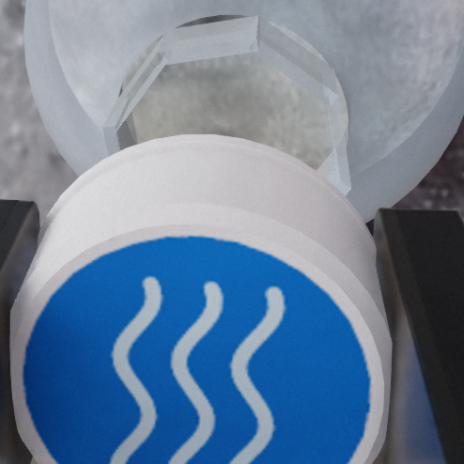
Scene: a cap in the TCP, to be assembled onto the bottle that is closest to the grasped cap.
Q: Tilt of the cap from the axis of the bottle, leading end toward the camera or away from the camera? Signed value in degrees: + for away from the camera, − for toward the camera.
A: -1.7
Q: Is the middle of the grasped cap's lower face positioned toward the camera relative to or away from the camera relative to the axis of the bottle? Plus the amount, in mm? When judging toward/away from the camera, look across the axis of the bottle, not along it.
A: away, 6.8 mm
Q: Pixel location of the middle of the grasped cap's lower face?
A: [203, 299]
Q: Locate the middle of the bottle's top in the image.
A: [225, 157]
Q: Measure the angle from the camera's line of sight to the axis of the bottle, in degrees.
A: 20.4°
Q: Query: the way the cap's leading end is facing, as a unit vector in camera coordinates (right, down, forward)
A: [0.13, -0.33, 0.94]
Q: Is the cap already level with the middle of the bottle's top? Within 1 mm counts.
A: no
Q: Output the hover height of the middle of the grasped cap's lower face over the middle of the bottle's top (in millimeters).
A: 18.5 mm
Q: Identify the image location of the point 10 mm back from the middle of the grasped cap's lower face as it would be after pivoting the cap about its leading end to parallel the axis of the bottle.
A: [194, 358]
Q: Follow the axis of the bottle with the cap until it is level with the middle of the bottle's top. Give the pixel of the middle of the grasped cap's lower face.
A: [215, 217]
